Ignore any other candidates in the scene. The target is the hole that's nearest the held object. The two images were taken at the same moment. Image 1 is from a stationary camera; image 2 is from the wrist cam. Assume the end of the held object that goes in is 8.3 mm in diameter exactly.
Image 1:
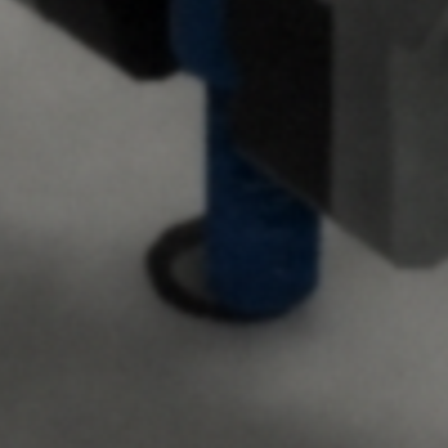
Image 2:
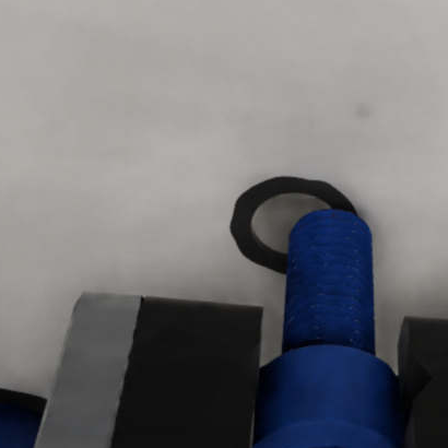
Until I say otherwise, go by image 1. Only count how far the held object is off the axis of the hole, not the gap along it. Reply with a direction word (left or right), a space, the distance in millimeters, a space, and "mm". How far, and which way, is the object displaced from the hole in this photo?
right 2 mm

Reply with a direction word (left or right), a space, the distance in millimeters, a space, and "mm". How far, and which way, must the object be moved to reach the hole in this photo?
left 2 mm

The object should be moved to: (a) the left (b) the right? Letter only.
a

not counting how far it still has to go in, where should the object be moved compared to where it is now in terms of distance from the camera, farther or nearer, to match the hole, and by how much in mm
farther, 3 mm
